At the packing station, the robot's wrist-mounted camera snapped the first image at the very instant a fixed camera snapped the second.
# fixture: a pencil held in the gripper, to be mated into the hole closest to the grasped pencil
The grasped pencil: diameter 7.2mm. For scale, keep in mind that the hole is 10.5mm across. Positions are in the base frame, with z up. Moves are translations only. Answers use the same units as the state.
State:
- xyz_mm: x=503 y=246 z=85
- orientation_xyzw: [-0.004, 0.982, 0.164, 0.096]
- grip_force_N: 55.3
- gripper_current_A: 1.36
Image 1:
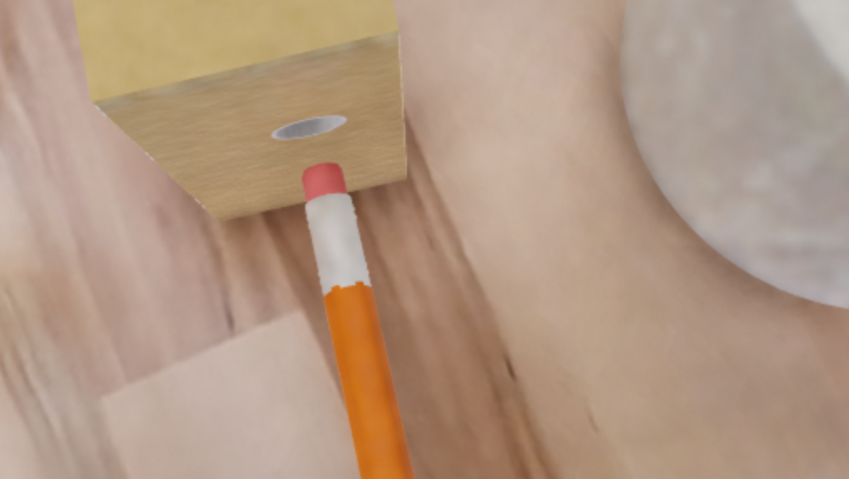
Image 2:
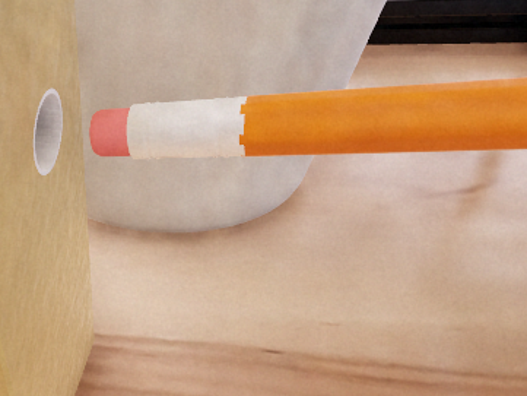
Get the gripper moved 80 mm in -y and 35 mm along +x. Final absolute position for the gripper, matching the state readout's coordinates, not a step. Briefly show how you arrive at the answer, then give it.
Now at x=503 y=246 z=85
Move by x=35 y=-80 z=0
x: 503 + 35 = 538
y: 246 - 80 = 166
z: 85 + 0 = 85
So: x=538 y=166 z=85
